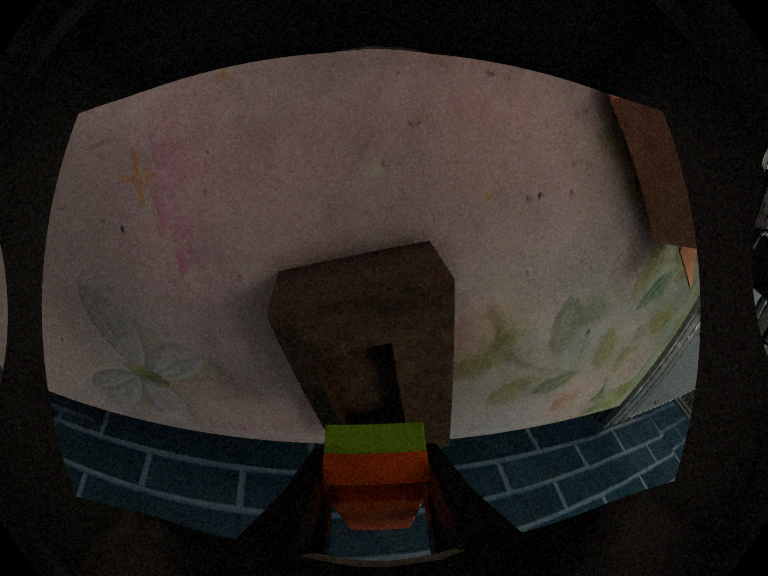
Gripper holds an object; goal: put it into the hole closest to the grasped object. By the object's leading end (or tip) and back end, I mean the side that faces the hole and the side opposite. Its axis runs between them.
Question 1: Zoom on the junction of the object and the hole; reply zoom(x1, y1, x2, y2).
zoom(220, 300, 490, 570)
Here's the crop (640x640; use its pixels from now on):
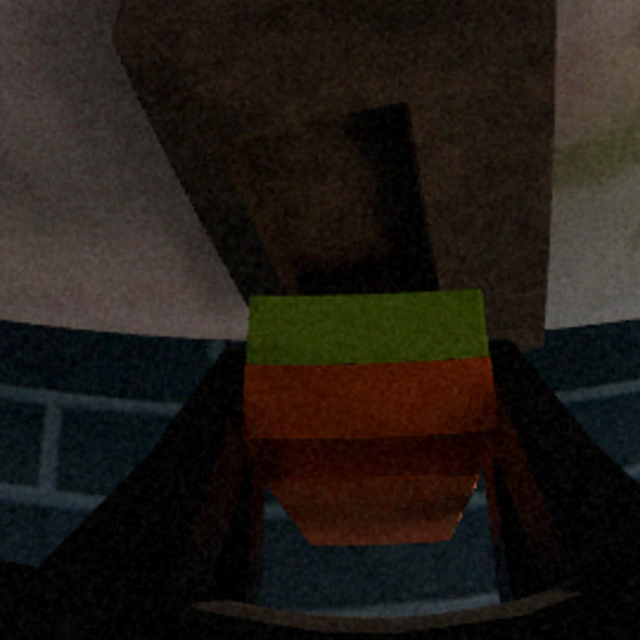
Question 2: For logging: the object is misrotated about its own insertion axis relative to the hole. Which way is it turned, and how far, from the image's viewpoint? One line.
clockwise 7 degrees
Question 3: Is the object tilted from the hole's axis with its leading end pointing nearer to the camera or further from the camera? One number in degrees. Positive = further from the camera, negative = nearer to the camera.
-4
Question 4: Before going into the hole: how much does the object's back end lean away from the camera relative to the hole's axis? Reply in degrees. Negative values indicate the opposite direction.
+4
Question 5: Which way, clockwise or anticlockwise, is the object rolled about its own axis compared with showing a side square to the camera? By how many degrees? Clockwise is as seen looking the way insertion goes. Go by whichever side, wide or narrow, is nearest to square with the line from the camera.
Anticlockwise, 1°
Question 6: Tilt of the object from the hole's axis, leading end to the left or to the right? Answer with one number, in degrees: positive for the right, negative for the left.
+7
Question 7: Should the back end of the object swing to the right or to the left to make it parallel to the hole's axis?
Right
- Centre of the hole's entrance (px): [346, 234]
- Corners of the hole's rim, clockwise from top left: [215, 138], [408, 100], [441, 299], [302, 326]
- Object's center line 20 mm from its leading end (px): [375, 491]
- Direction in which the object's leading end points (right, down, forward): [-0.04, -0.60, 0.80]
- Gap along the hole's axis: 29.7 mm
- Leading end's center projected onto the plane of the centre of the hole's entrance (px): [349, 239]
